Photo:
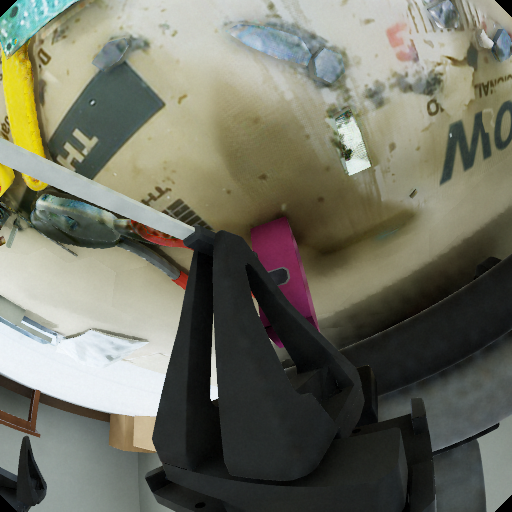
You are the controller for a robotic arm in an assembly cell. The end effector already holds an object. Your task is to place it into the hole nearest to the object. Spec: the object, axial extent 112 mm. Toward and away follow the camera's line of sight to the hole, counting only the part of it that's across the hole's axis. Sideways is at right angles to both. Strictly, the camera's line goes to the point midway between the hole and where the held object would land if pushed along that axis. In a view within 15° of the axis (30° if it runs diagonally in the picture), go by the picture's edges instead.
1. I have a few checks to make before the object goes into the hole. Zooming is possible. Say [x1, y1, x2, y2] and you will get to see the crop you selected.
[220, 230, 320, 330]
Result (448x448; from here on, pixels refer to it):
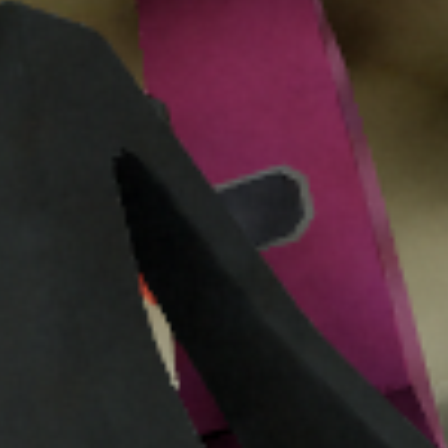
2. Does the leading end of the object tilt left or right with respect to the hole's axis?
Right
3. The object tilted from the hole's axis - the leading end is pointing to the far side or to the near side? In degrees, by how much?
Far side, 11°
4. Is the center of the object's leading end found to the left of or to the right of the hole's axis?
Left
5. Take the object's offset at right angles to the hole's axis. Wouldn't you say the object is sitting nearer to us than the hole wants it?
Yes
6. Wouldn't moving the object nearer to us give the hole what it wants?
No
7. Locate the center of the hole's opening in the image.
(251, 213)
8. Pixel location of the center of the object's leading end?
(142, 140)
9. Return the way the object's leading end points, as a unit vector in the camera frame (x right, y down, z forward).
[0.57, 0.26, 0.78]
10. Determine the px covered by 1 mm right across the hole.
8.4
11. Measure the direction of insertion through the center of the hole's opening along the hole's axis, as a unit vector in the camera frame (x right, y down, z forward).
[0.37, 0.60, 0.71]
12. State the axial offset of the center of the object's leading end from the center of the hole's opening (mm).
22.4 mm
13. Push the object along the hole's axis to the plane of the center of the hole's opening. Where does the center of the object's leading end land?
(213, 250)
